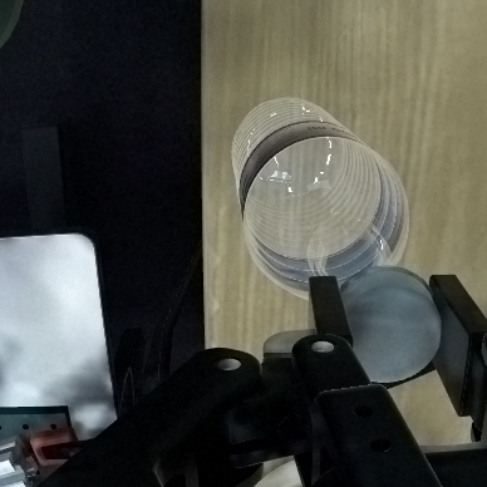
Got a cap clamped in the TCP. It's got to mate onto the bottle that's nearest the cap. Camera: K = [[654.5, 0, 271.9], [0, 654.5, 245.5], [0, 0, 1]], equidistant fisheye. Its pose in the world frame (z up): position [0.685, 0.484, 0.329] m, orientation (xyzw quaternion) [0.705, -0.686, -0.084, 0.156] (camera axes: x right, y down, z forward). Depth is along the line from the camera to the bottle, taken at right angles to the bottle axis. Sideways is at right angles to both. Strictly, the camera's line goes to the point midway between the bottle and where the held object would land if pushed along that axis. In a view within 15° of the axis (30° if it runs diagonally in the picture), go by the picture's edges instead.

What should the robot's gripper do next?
Tilt the cap's rear end 4° right and 3° to the far side, pivoting on its leading end. Then slide it straight on.

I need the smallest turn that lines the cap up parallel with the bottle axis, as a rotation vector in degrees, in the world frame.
[5, 0, 0]

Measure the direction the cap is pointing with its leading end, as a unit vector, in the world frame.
[0.00, -0.09, -1.00]

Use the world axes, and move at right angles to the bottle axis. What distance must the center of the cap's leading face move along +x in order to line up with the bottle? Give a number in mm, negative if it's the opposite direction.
+0.2

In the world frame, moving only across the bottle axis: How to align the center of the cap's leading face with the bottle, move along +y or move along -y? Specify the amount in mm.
+y, 0.1 mm
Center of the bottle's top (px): (353, 265)
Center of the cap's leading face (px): (382, 316)
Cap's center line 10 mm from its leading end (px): (389, 333)
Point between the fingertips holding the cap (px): (379, 308)
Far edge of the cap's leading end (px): (405, 357)
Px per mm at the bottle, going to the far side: 2.9
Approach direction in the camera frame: [-0.09, -0.34, 0.94]
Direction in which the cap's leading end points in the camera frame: [-0.01, -0.34, 0.94]
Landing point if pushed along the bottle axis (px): (354, 266)
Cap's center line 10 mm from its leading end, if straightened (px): (392, 333)
